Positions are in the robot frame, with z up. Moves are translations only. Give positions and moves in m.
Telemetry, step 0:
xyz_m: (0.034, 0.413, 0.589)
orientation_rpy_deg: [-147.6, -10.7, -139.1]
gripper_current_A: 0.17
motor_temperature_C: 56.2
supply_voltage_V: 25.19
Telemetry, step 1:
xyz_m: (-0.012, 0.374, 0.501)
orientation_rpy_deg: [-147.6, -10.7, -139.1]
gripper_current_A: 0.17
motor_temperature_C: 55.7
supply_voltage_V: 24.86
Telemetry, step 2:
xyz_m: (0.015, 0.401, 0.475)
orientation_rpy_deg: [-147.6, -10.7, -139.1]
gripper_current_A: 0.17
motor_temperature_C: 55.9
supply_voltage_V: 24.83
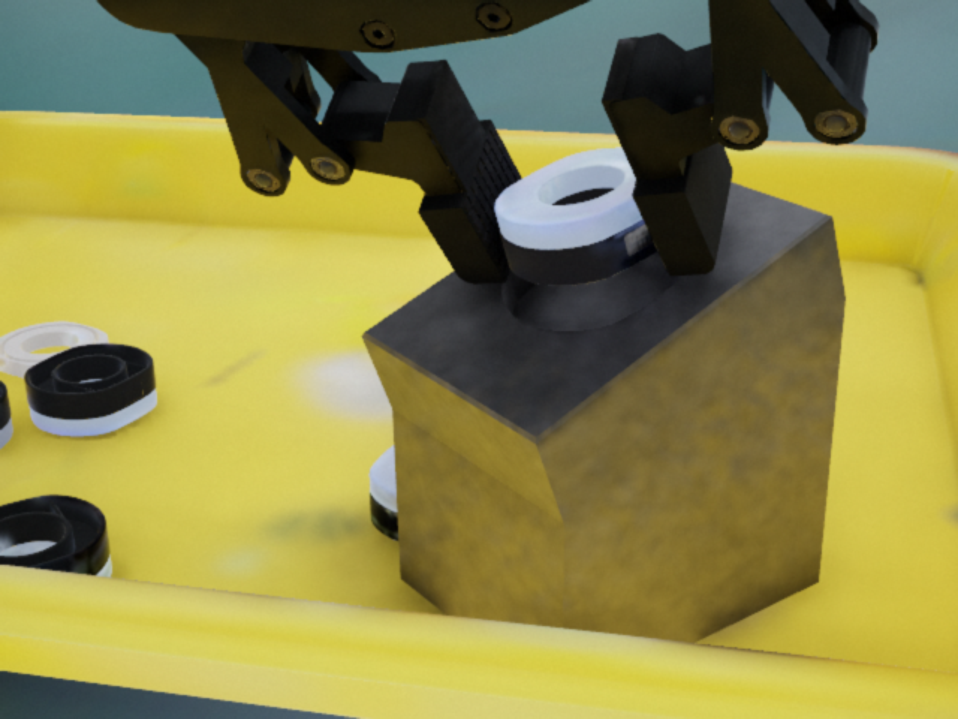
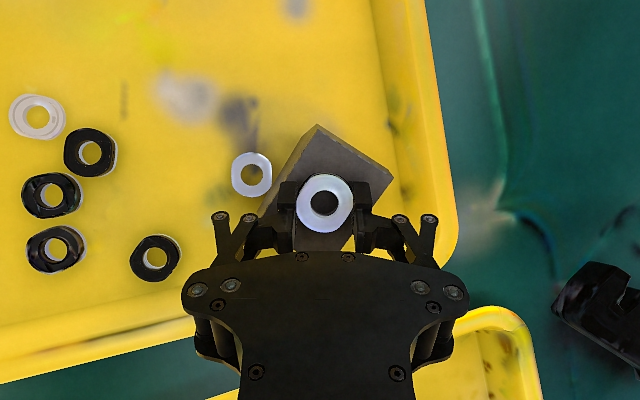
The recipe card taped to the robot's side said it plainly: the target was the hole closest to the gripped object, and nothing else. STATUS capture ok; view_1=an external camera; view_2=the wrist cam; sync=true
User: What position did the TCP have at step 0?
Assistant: (0.034, 0.413, 0.589)
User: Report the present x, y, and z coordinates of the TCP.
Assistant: (0.015, 0.401, 0.475)
